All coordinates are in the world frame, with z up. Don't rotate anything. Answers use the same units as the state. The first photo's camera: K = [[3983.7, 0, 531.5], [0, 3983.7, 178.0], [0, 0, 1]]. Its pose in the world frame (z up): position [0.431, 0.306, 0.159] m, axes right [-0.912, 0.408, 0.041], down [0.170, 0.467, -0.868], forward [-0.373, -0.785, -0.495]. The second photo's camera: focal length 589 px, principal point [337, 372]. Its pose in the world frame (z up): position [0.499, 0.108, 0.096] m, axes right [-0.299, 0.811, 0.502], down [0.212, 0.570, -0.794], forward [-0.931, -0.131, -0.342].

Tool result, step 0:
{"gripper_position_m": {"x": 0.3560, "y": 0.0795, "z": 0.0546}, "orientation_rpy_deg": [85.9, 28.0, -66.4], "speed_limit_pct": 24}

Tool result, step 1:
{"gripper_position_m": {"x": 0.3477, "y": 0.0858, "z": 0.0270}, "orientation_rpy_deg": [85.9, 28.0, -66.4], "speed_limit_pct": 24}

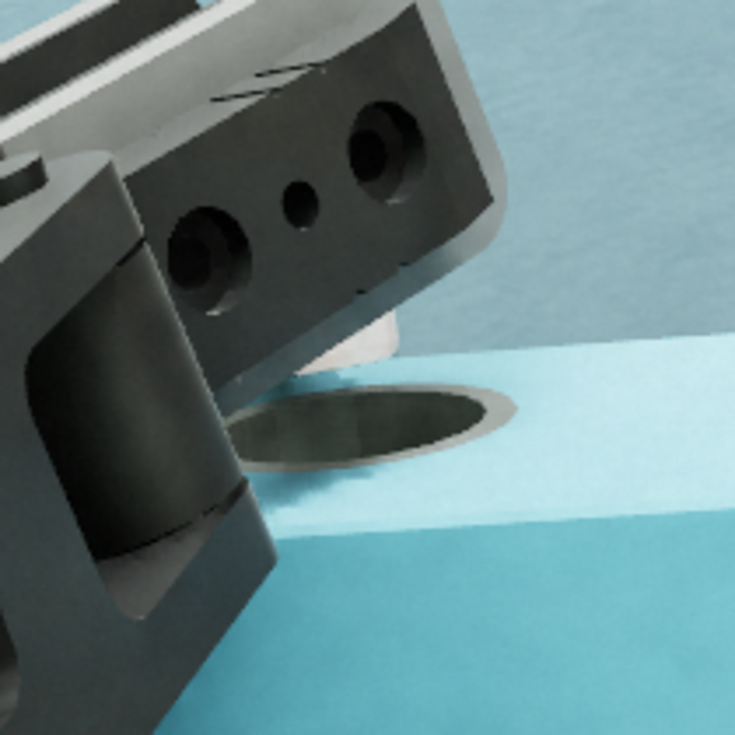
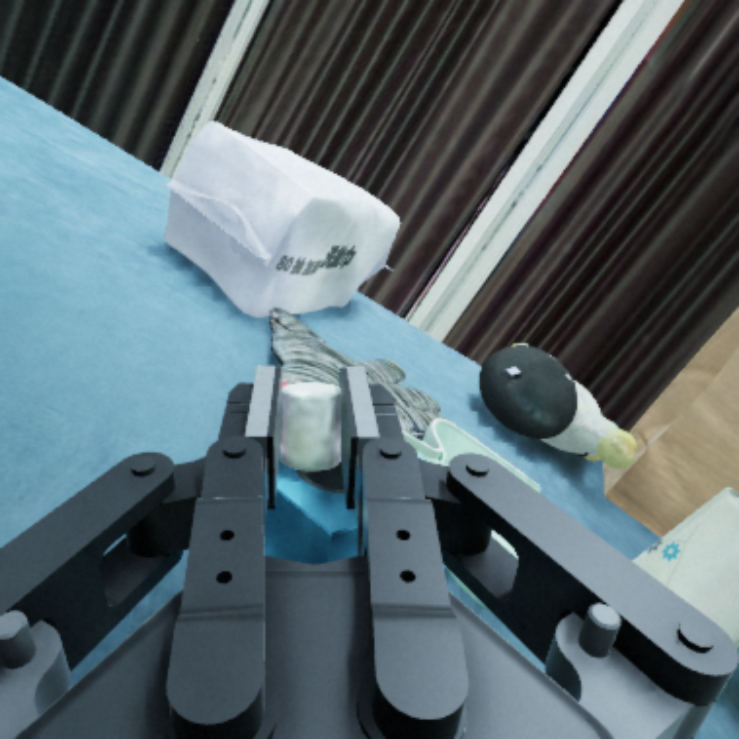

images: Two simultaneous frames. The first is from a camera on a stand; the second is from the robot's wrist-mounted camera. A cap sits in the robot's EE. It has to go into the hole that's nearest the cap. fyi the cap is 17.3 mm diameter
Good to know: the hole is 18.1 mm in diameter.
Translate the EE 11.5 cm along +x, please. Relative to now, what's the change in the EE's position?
{"x": 0.1150, "y": 0.0000, "z": 0.0000}
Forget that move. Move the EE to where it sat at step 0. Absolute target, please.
{"x": 0.3560, "y": 0.0795, "z": 0.0546}
